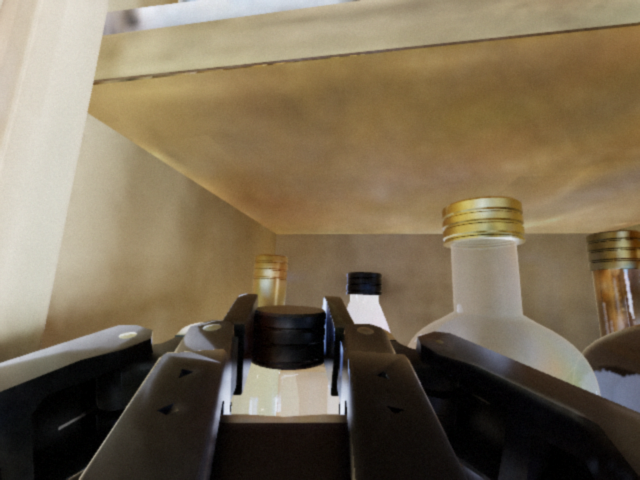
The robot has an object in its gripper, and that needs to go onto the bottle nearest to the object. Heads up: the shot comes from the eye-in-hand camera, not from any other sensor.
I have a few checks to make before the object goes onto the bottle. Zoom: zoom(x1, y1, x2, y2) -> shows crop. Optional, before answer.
zoom(200, 240, 400, 440)
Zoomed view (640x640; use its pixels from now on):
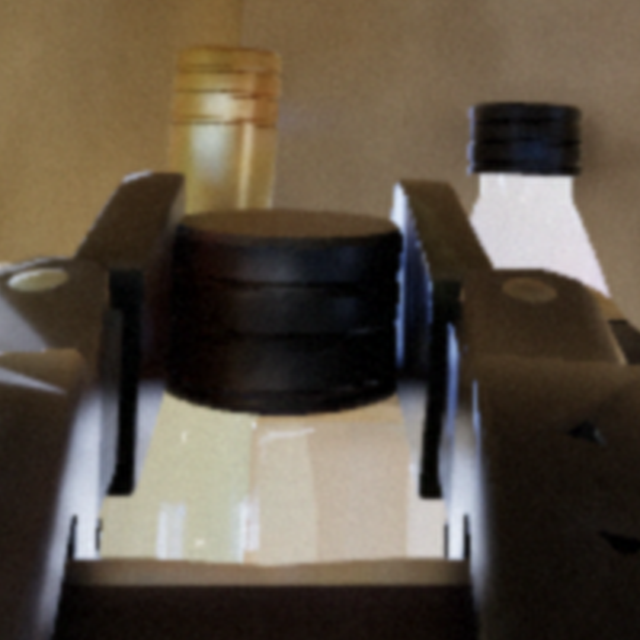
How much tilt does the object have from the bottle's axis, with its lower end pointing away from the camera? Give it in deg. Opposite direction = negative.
+4
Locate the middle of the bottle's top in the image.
[355, 427]
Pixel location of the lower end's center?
[282, 378]
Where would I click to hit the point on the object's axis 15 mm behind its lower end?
[288, 253]
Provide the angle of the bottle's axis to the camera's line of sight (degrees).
76°
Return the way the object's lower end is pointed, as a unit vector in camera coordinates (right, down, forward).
[-0.04, 0.99, -0.11]
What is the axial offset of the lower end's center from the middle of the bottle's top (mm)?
5.4 mm
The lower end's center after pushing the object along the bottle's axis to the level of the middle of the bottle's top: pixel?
[279, 425]
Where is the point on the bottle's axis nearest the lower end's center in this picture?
[357, 380]
